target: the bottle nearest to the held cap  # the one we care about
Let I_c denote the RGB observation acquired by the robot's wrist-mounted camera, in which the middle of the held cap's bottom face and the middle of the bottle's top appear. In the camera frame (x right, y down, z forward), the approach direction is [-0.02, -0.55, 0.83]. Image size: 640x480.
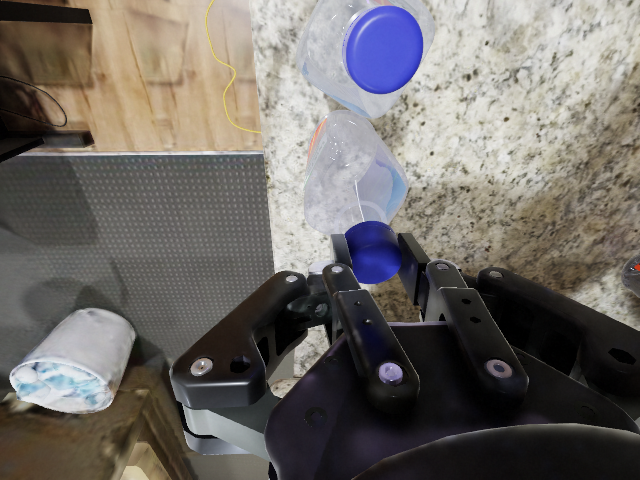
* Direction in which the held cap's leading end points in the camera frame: [-0.03, -0.63, 0.78]
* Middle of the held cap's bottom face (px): [368, 243]
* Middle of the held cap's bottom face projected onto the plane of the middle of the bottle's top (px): [366, 237]
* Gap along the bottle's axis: 6.1 mm
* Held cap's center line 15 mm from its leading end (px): [372, 262]
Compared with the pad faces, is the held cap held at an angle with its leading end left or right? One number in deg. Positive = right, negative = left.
0
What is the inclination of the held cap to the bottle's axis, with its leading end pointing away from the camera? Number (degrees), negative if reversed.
-5
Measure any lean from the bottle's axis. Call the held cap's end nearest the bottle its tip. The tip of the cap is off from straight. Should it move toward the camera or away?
away
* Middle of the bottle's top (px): [363, 238]
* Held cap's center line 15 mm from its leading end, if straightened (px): [372, 259]
